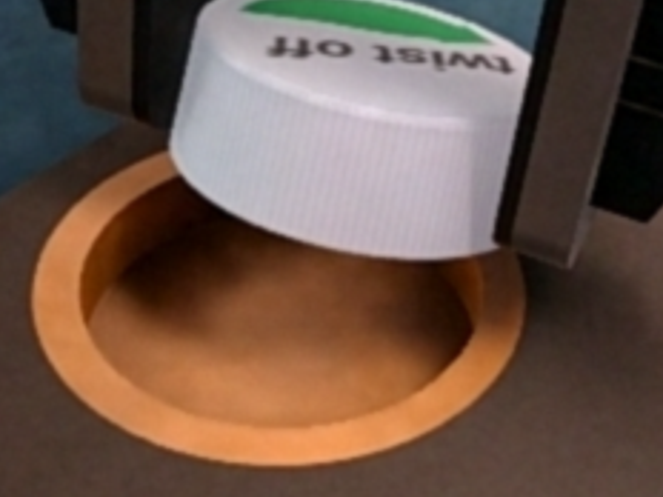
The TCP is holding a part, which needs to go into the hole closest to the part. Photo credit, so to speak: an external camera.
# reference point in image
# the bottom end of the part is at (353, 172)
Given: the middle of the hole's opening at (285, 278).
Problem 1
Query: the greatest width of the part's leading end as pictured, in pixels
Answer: 366 px
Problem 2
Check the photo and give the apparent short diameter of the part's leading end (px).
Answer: 144 px
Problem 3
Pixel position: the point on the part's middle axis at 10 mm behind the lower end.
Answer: (376, 70)
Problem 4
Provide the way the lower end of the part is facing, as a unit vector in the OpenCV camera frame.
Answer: [-0.24, 0.90, 0.37]
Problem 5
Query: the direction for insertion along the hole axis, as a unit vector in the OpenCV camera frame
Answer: [-0.11, 0.78, 0.61]
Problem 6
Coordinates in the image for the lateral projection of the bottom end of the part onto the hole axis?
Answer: (286, 218)
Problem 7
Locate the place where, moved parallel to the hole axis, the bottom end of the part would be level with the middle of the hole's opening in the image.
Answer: (350, 231)
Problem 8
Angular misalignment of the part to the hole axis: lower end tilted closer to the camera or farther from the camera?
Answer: closer
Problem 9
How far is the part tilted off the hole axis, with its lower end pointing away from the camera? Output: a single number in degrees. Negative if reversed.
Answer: -15
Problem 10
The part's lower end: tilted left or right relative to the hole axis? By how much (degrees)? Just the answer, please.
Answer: left, 9°
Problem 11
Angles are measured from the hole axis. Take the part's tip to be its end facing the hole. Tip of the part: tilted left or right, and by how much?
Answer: Left by 9°
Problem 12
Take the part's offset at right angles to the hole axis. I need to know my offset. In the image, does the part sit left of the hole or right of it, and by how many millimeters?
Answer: Right of it, 6 mm
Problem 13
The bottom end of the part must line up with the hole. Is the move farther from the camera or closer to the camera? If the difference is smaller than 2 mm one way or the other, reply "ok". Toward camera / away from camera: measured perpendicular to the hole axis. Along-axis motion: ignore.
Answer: closer
